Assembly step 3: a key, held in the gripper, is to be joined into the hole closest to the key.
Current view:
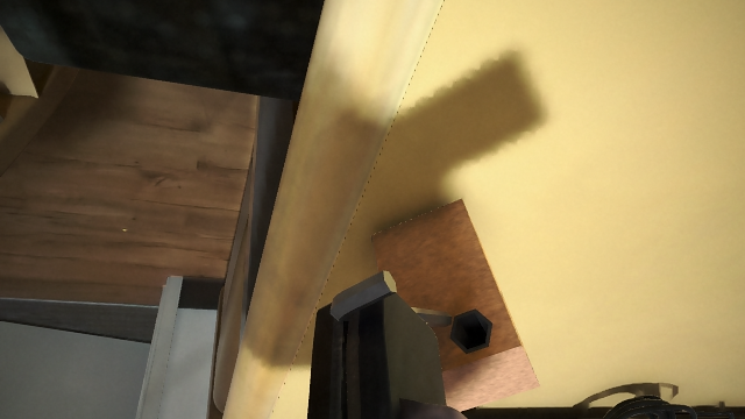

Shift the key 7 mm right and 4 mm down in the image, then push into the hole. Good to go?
Not yet. Tilt the key's tail end 6 deg right and 22 deg up in the image, pivoting on its leading end. Then make that move, and push it straight in.

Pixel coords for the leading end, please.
[445, 319]

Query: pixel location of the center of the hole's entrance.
[471, 330]

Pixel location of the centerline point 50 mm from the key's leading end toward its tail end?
[361, 311]

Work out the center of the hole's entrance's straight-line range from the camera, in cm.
13.7 cm

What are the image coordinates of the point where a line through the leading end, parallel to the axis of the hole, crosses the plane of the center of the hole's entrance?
[446, 321]
